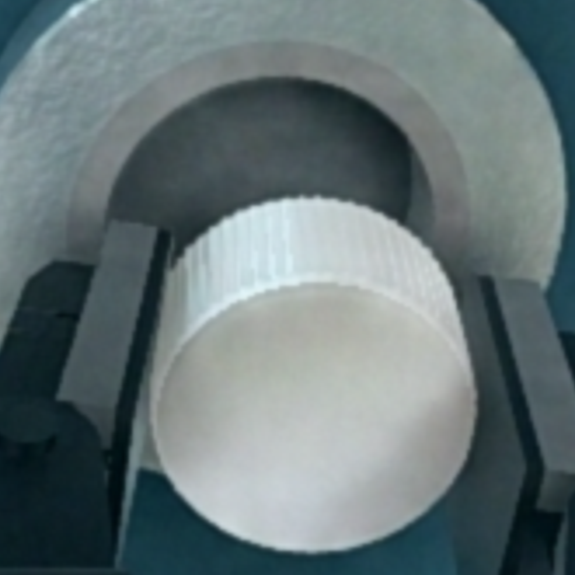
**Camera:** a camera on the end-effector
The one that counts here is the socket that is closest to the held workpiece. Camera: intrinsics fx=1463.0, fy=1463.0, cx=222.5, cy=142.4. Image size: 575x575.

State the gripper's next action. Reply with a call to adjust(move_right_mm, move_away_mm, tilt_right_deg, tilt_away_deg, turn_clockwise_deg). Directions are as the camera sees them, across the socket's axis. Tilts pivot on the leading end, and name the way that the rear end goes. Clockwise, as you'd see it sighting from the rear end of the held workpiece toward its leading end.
adjust(-0.3, -9.7, 6, 2, 0)
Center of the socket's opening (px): [270, 233]
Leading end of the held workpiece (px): [304, 333]
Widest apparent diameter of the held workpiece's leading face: 305 px
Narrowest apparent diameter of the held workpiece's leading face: 265 px
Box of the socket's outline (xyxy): [103, 77, 434, 377]
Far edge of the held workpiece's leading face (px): [342, 457]
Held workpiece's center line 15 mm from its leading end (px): [313, 410]
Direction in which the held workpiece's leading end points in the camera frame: [0.00, -0.38, 0.93]
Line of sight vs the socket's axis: 27 deg
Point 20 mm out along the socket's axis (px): [298, 324]
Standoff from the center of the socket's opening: 6.0 mm
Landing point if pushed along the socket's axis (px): [296, 306]
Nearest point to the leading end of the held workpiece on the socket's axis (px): [278, 258]
